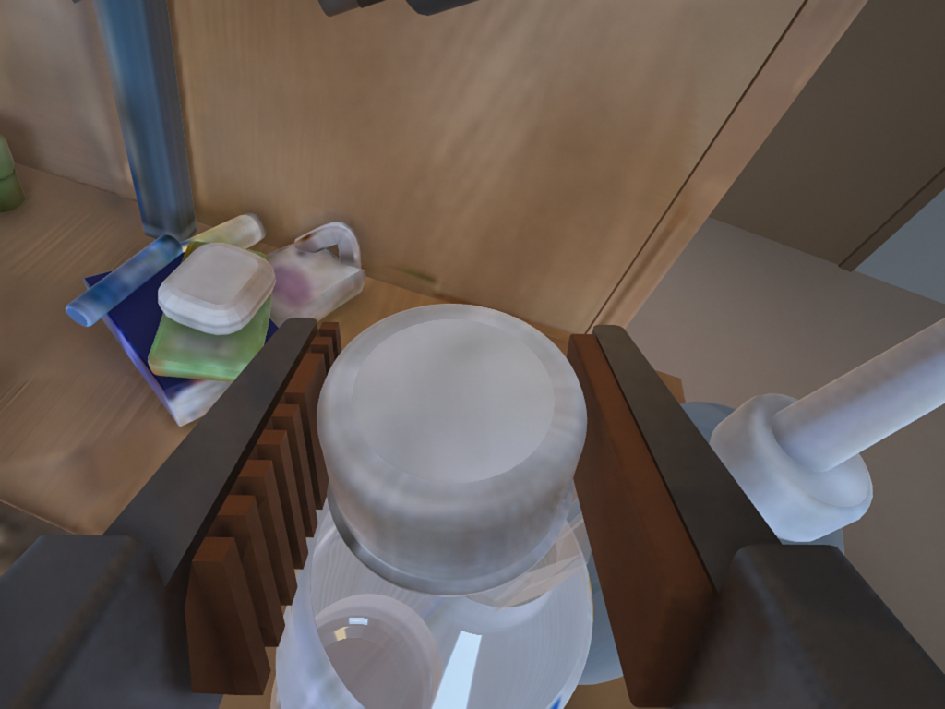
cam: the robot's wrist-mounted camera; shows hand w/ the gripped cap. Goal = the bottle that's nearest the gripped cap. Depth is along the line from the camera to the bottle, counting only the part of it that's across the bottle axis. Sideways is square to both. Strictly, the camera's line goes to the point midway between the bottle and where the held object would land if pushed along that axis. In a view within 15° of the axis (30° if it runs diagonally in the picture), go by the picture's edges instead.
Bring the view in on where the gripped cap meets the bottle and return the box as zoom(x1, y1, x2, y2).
zoom(160, 159, 710, 709)
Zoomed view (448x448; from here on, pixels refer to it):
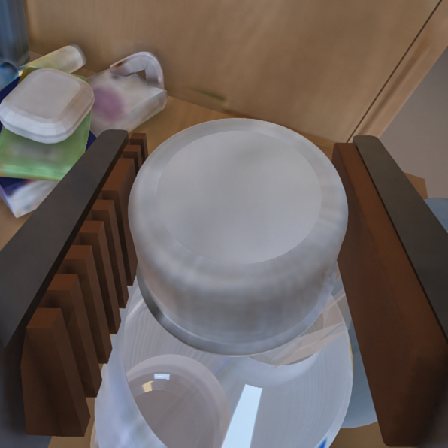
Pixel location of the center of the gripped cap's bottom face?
(237, 254)
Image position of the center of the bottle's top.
(296, 272)
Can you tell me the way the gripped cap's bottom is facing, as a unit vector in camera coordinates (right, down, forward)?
[-0.05, 0.65, 0.76]
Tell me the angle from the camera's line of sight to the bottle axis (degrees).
34 degrees
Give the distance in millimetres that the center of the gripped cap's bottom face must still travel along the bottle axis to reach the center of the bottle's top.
6 mm
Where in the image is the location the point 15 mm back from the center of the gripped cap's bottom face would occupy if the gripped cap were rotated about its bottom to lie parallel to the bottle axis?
(267, 201)
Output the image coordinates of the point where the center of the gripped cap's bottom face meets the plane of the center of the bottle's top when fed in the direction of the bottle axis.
(227, 271)
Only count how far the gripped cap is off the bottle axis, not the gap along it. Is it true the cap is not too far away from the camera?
Yes
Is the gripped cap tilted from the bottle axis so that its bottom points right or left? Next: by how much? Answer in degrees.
right, 12 degrees
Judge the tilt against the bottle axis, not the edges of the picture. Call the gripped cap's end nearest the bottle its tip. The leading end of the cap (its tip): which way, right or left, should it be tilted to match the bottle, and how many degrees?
Left, 12°
